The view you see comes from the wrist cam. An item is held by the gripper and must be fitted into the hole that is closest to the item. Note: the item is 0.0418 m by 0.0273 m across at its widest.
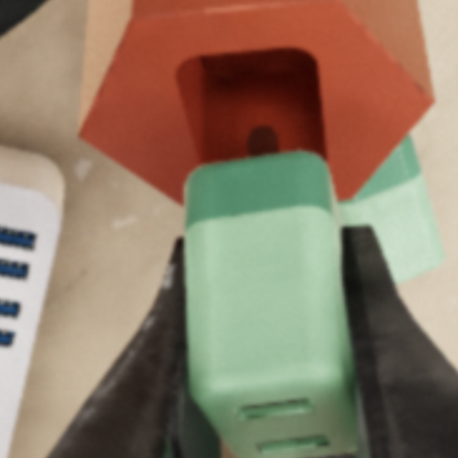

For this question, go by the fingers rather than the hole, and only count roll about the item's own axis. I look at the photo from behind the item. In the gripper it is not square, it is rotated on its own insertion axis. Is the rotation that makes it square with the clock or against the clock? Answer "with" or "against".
with
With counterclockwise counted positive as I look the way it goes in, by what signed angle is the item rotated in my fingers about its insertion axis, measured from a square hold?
5°
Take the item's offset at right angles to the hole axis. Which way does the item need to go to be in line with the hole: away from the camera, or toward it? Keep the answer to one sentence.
It needs to go toward the camera.
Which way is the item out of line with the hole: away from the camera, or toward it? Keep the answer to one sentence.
It is out of line away from the camera.
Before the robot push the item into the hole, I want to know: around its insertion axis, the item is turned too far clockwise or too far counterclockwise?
Too far counterclockwise
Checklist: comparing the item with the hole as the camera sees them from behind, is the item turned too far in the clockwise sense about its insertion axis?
No
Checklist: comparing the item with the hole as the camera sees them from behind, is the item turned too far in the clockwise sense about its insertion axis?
No
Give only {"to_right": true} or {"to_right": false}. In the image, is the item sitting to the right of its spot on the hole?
{"to_right": true}
